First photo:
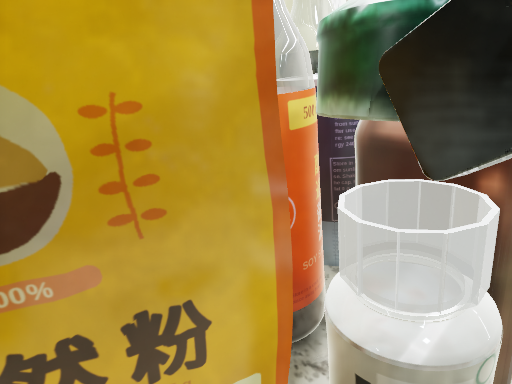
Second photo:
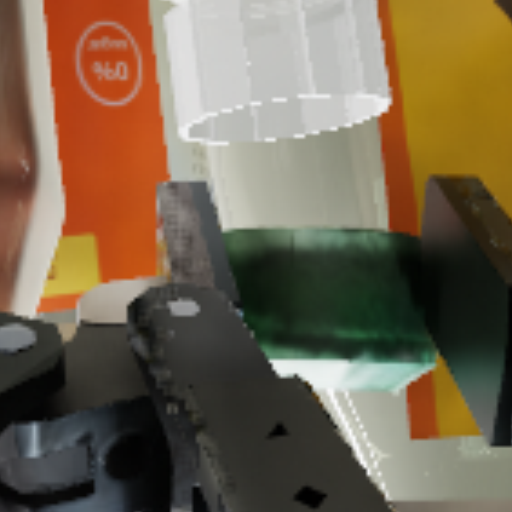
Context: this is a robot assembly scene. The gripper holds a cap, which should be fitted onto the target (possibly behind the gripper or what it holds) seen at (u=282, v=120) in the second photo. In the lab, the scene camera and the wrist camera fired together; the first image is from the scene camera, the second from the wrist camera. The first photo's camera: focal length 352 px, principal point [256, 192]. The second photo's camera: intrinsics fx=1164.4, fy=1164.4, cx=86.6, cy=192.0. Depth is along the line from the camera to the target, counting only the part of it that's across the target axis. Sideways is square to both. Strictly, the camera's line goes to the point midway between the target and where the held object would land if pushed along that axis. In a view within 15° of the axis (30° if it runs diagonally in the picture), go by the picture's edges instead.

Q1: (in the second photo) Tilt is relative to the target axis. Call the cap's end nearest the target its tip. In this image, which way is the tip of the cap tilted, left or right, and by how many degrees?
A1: Right, 7 degrees
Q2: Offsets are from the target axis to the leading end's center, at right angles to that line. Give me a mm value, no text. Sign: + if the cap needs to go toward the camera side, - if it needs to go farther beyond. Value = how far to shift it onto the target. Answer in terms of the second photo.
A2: 1.6
